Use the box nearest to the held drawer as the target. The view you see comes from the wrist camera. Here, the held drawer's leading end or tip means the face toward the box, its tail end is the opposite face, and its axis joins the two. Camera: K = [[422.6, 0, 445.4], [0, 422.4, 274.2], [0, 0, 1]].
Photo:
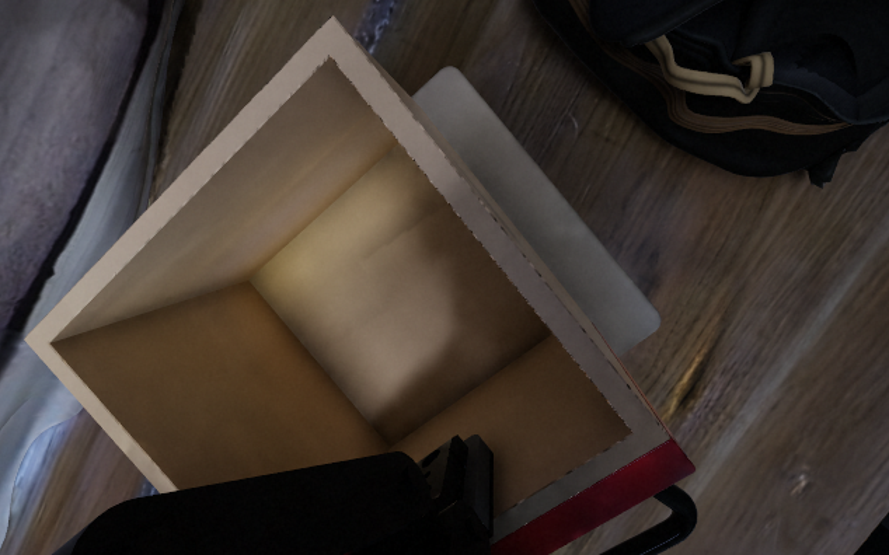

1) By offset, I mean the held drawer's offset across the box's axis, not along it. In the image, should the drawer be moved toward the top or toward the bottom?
Top
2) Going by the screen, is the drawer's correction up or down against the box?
The correction is up on the screen.
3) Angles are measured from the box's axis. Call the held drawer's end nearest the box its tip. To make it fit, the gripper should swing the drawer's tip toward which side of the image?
Right
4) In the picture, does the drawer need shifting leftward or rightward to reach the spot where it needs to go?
It needs shifting rightward.
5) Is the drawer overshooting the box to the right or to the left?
left
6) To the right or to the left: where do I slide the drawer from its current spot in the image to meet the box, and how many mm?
To the right, 5.0 mm
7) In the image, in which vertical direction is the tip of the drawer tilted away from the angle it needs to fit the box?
Up
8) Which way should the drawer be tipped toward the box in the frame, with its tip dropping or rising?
dropping
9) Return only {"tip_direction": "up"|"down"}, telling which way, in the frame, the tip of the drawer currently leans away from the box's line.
{"tip_direction": "up"}
